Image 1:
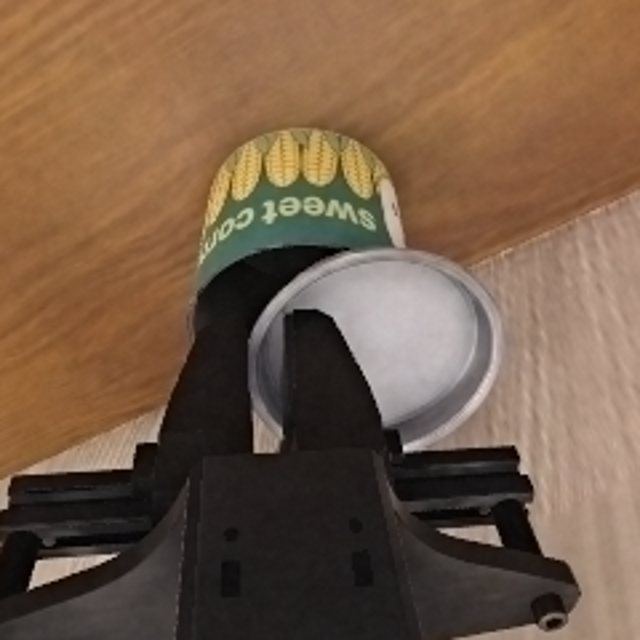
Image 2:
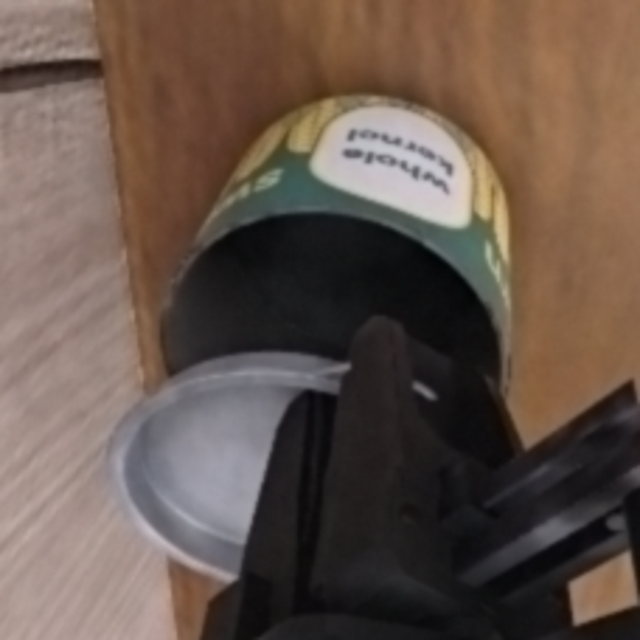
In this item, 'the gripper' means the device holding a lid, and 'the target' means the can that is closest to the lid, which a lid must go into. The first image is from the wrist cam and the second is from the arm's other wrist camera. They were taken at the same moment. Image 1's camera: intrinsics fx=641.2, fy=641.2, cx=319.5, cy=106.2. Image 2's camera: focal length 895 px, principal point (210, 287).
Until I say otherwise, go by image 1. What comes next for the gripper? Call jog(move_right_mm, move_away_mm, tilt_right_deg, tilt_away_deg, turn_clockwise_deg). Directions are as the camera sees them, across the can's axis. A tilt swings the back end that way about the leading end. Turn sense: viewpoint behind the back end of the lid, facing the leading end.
jog(-17.8, 3.4, -6, 9, 0)
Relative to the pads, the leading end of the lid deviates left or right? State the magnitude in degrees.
1 degree left
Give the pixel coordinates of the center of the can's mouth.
(304, 326)
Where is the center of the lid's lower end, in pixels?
(370, 340)
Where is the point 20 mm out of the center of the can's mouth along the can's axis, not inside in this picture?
(305, 389)
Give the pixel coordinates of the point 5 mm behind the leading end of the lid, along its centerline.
(374, 354)
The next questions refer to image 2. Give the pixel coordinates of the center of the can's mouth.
(326, 362)
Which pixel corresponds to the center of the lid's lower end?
(288, 461)
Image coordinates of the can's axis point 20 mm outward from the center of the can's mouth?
(306, 432)
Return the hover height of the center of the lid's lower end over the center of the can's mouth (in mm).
9.1
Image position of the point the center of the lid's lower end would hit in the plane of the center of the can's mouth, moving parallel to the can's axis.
(297, 430)
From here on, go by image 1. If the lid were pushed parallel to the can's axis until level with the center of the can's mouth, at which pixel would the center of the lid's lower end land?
(367, 313)
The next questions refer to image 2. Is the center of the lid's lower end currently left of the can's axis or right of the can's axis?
Left
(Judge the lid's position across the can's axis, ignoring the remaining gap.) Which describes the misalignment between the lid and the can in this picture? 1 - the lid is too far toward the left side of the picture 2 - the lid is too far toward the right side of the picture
1
